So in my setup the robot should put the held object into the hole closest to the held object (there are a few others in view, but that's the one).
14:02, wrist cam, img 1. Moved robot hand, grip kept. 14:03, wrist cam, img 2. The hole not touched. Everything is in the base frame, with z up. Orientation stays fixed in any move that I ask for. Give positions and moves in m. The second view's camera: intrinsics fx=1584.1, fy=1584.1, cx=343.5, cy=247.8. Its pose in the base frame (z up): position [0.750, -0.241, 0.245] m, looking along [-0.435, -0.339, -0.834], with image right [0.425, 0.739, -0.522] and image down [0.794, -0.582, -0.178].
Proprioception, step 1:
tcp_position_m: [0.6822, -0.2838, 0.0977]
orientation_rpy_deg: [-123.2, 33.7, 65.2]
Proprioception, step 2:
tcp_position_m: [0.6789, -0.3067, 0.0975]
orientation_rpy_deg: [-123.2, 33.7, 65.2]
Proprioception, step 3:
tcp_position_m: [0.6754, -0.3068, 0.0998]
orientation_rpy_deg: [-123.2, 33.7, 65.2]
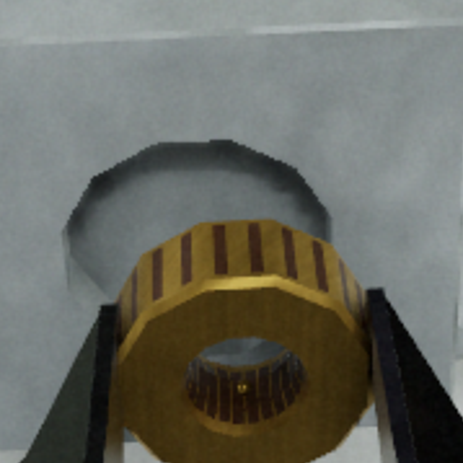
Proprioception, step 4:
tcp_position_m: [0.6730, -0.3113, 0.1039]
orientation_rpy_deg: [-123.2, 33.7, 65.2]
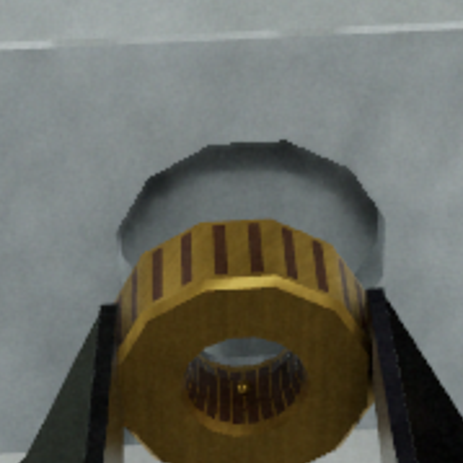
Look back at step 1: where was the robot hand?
[0.6822, -0.2838, 0.0977]
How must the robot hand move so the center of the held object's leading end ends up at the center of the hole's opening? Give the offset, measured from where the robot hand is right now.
[-0.0136, -0.0018, -0.0142]
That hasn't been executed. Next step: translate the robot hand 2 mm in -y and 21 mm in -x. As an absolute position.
[0.6520, -0.3133, 0.1039]
